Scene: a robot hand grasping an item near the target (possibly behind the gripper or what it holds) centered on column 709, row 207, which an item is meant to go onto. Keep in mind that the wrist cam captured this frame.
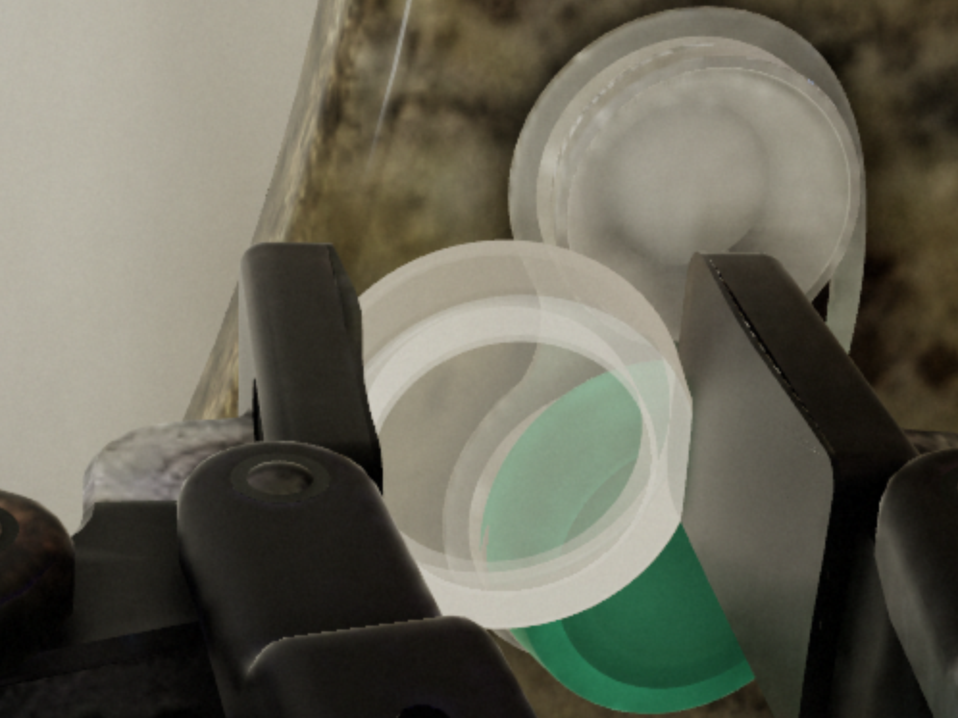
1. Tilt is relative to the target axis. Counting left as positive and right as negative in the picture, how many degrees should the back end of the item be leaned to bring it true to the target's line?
-5°

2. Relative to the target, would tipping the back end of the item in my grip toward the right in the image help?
Yes

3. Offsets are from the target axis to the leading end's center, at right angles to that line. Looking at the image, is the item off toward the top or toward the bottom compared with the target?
It's off toward the bottom of the image.

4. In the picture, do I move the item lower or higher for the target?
Move it higher in the picture.

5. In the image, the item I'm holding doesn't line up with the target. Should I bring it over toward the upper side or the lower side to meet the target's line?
upper

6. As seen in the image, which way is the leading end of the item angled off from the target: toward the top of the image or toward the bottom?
top

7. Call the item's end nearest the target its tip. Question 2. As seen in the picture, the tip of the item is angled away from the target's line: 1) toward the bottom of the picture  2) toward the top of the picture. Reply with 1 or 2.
2

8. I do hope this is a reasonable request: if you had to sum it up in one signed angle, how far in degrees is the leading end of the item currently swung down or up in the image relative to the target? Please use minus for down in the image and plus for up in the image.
+2°

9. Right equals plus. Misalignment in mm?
-20.4 mm
